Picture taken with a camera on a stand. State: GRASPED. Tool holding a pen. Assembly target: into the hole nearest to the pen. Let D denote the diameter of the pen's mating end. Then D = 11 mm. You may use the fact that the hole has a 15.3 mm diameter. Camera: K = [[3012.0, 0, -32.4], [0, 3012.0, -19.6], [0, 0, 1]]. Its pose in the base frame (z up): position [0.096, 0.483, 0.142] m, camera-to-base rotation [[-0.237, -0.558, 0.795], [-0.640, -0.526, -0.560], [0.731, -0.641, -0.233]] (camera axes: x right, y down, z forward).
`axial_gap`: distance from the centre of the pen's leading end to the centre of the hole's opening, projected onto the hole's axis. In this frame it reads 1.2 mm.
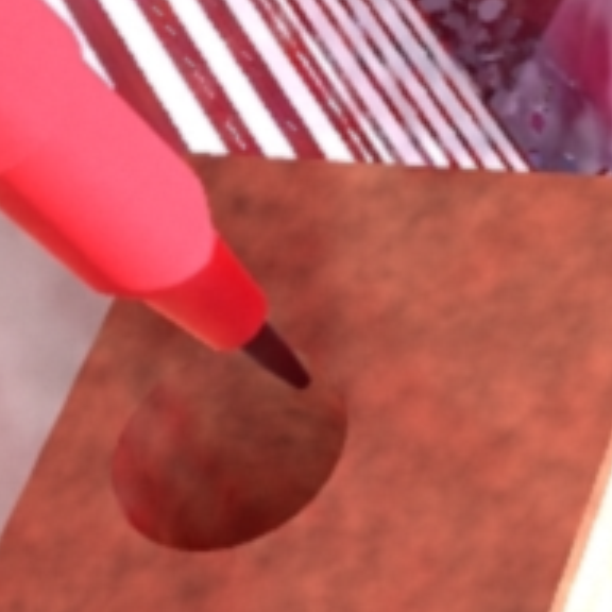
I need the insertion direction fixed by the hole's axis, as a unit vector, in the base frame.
[0.00, -0.96, -0.28]
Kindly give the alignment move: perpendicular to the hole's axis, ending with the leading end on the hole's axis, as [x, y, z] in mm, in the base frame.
[-0.1, 1.6, -5.7]
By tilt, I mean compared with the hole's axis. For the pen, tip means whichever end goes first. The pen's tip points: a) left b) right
b
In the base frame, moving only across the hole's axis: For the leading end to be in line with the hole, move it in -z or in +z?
-z
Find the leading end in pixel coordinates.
(307, 386)
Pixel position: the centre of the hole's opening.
(227, 445)
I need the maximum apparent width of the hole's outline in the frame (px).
252 px
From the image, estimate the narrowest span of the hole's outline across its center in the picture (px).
187 px
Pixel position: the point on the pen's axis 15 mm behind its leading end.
(169, 256)
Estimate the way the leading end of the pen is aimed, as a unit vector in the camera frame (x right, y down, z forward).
[0.59, 0.57, 0.57]
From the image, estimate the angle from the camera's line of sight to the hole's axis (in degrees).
43 degrees
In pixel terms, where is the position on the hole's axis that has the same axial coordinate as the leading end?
(220, 433)
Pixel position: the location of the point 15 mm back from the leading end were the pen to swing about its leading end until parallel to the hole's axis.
(216, 228)
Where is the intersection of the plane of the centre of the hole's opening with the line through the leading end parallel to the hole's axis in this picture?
(314, 398)
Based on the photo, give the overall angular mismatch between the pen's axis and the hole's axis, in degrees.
12 degrees
